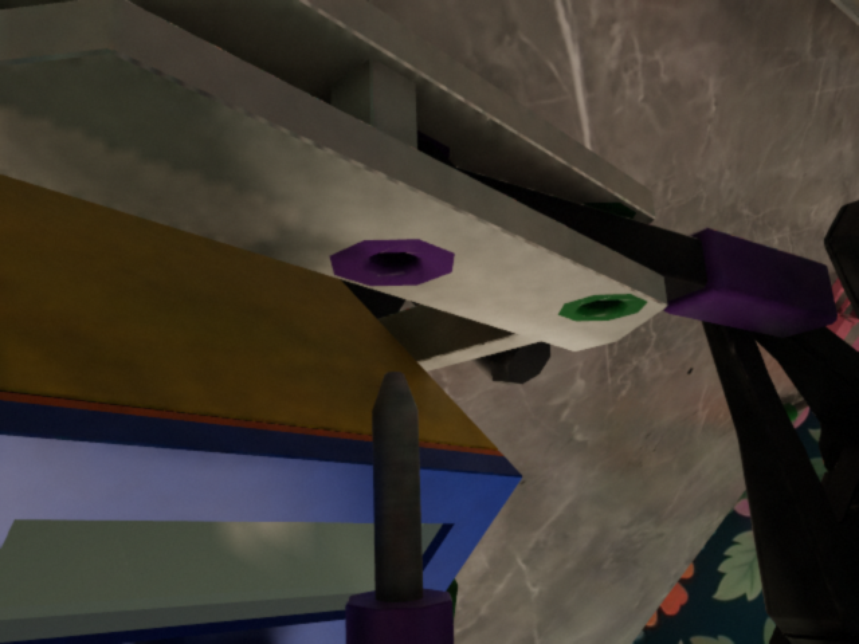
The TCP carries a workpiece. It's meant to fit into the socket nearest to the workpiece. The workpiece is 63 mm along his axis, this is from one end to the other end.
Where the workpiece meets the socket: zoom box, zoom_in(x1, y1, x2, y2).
zoom_in(150, 144, 650, 644)
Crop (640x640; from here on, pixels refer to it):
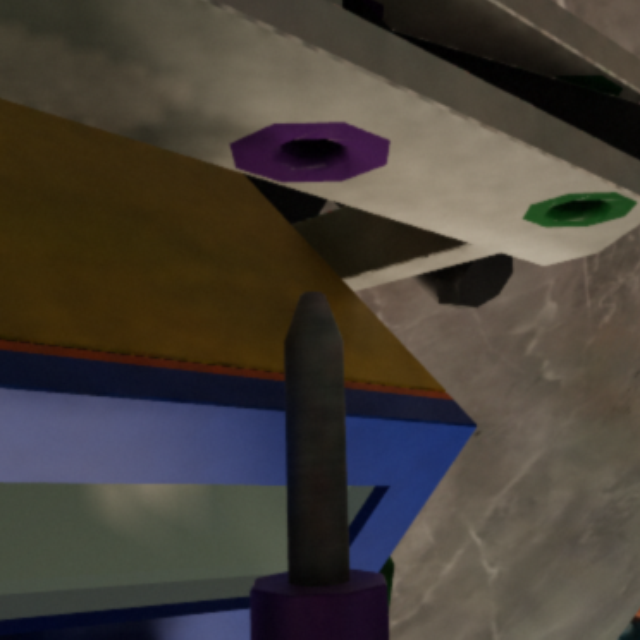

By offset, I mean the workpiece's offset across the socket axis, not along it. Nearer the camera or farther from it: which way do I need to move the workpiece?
Farther from it.

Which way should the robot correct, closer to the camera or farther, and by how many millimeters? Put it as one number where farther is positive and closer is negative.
+1.8 mm

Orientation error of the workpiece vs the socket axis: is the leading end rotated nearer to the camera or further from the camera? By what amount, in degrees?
Nearer, 8 deg

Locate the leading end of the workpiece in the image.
[312, 292]

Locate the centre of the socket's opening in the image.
[310, 154]

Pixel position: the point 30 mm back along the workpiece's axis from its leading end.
[319, 599]

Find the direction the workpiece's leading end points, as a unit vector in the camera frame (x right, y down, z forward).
[-0.03, -0.98, 0.17]

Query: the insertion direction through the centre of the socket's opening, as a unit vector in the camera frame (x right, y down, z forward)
[-0.03, -0.95, 0.30]

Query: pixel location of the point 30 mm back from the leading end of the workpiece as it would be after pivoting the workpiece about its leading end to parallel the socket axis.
[318, 606]

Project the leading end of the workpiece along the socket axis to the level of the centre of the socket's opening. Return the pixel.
[309, 148]
